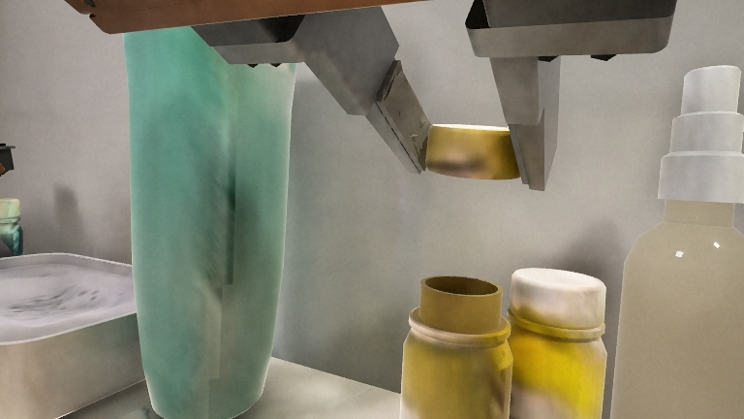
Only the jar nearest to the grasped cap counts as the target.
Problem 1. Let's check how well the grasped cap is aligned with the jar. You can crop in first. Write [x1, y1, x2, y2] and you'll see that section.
[370, 130, 620, 380]
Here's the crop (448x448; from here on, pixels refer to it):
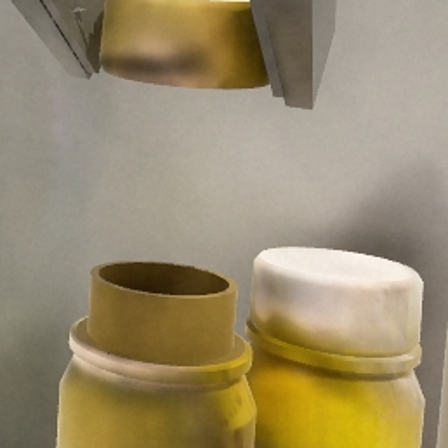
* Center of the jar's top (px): (162, 277)
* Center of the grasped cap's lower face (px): (185, 74)
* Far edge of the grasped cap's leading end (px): (185, 62)
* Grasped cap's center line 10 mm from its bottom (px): (190, 19)
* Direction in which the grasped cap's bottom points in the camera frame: [-0.04, 0.97, 0.25]
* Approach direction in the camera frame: [-0.05, 1.00, 0.07]
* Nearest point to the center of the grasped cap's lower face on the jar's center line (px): (175, 72)
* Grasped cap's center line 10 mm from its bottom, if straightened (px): (188, 19)
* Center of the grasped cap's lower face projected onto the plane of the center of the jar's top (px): (172, 272)
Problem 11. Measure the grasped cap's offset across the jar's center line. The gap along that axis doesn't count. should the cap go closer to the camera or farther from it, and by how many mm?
closer to the camera, 5 mm
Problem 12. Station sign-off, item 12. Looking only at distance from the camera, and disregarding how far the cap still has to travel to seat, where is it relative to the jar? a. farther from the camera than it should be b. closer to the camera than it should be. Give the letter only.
a
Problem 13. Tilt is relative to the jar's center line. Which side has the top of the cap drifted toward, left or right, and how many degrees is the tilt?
Right, 2°
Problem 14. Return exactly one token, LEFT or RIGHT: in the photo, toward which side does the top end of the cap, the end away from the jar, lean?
RIGHT
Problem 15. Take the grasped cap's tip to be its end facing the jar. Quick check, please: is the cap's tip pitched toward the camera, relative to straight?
No
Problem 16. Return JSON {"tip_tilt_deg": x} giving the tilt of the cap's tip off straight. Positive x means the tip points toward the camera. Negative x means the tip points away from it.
{"tip_tilt_deg": -10}
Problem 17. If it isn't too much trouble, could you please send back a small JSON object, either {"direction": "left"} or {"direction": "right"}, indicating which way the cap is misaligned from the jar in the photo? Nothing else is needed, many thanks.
{"direction": "right"}
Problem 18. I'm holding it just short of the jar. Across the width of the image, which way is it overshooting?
To the right.
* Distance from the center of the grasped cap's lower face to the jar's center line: 5 mm
